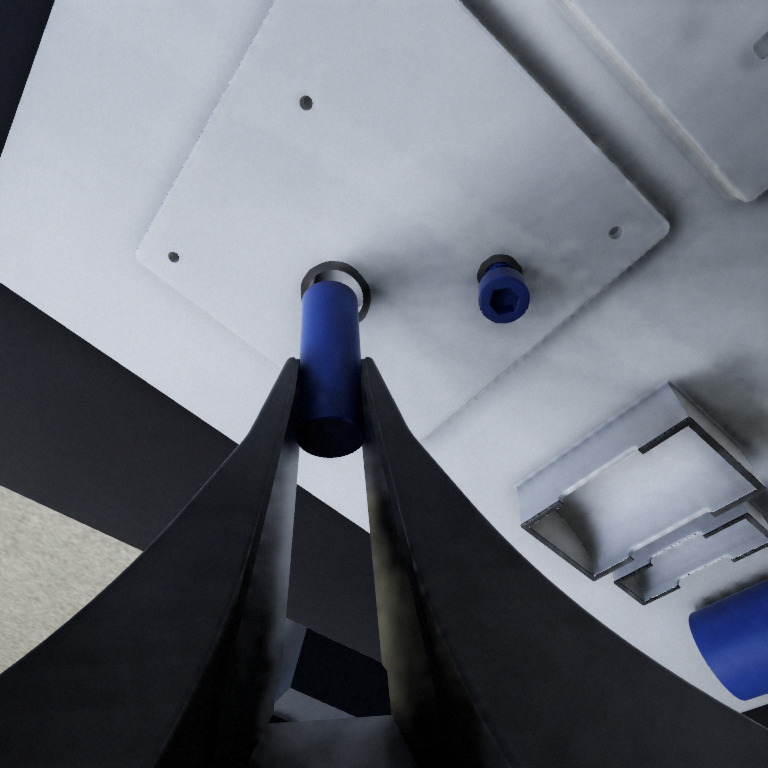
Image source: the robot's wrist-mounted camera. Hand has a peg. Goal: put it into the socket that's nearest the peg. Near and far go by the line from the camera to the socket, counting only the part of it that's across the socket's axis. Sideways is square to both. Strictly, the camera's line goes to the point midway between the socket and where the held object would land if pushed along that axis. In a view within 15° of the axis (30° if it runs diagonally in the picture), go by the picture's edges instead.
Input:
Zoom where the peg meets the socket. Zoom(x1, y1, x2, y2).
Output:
zoom(100, 210, 390, 500)
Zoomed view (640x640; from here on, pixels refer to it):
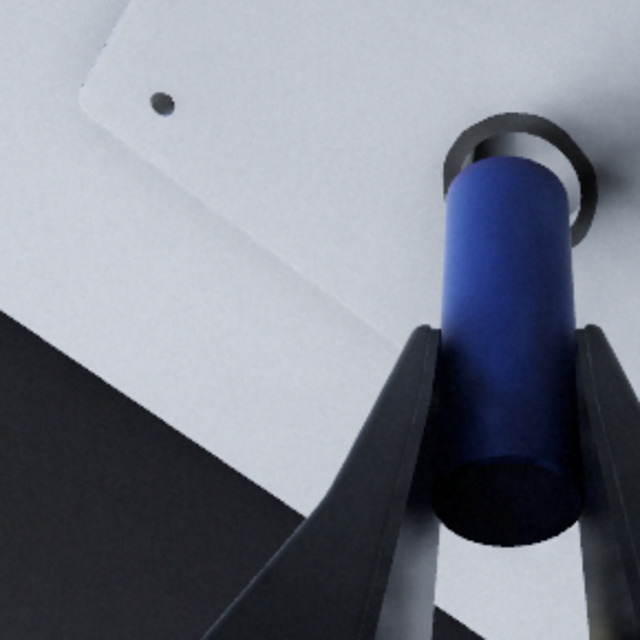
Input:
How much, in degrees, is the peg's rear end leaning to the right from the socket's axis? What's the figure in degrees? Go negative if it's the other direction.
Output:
18
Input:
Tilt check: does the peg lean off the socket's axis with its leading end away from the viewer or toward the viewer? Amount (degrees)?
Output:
Toward, 9°
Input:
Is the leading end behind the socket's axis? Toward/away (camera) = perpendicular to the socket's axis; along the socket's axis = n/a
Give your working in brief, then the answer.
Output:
Leading end at (507,202), socket at (519,191)
Gap along the axis ≈ 7.6 mm
Pushed straight in, it lands at (519,181)
Its miss has a component of 9.4 px toward the viewer
Scale that way ≈ 6.59 px/mm
Offset = 9.4 / 6.59 = 1.4 mm
Answer: No
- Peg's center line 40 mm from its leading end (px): (509,438)
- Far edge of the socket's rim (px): (493,240)
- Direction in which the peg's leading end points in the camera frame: [-0.07, -0.75, 0.66]
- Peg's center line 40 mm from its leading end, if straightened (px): (423,354)
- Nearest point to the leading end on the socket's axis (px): (507,213)
